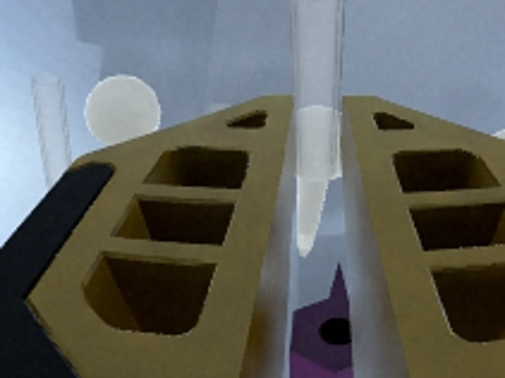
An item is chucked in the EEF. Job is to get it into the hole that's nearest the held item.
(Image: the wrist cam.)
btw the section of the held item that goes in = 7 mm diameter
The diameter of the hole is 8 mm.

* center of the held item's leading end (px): [315, 168]
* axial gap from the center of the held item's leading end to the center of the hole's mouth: 44 mm
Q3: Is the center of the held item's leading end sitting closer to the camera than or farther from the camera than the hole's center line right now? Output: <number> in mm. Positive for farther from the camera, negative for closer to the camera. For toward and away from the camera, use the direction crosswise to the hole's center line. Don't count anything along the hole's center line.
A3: 1
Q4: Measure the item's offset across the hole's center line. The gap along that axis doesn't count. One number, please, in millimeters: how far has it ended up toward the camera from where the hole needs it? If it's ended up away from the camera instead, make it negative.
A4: -1 mm
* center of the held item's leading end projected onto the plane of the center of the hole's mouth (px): [312, 325]
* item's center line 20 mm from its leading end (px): [316, 94]
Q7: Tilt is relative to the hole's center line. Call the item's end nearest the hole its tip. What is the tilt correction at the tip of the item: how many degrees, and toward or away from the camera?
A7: 20° toward the camera
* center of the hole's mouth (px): [337, 331]
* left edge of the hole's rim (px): [318, 330]
